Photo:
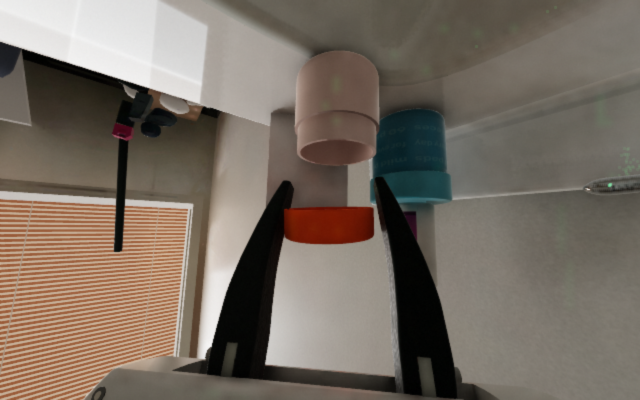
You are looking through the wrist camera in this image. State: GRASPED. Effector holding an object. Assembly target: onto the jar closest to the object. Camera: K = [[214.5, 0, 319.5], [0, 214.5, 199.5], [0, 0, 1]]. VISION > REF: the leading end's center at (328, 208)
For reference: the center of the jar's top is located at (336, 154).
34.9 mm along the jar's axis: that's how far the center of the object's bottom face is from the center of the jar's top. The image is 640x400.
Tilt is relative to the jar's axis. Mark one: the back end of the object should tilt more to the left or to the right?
left
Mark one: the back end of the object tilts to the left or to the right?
right
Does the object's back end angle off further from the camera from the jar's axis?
Yes
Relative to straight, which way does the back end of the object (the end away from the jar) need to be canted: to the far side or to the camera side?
Camera side
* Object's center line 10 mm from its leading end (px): (328, 223)
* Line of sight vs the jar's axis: 71 deg
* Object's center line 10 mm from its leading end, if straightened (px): (328, 224)
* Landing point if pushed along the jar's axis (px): (329, 154)
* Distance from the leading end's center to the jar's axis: 4.4 mm
